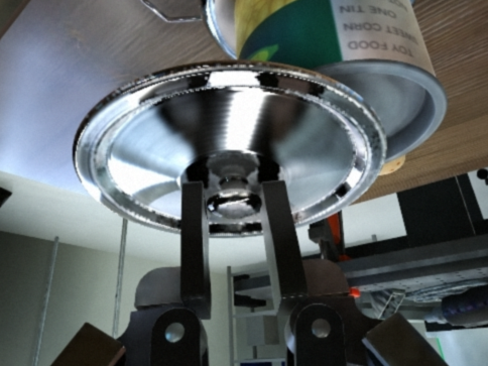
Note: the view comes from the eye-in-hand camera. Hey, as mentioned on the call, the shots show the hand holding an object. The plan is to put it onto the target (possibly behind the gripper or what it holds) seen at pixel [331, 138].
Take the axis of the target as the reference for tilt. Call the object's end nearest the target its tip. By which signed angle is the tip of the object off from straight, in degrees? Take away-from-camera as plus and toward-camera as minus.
+6°
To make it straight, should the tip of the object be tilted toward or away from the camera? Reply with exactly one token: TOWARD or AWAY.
TOWARD
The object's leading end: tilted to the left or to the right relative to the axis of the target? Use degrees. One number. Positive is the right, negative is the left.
-1
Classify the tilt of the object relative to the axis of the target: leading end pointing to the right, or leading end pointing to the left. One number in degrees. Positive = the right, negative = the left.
-1
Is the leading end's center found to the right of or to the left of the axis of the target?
Left
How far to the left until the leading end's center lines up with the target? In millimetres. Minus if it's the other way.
-33.8
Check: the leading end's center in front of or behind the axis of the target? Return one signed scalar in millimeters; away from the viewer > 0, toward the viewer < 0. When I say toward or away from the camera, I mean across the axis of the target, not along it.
1.5
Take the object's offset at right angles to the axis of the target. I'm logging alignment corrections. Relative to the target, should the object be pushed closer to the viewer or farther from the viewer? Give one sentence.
It should be pushed closer to the viewer.
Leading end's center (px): [233, 172]
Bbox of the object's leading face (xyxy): [101, 78, 360, 223]
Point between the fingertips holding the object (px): [234, 198]
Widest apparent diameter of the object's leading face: 259 px
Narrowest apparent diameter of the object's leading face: 145 px
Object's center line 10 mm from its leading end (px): [234, 198]
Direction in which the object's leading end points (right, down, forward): [-0.05, -0.86, 0.51]
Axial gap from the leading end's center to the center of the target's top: 7.9 mm
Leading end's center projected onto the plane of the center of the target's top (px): [232, 152]
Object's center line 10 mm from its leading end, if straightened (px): [234, 199]
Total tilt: 6°
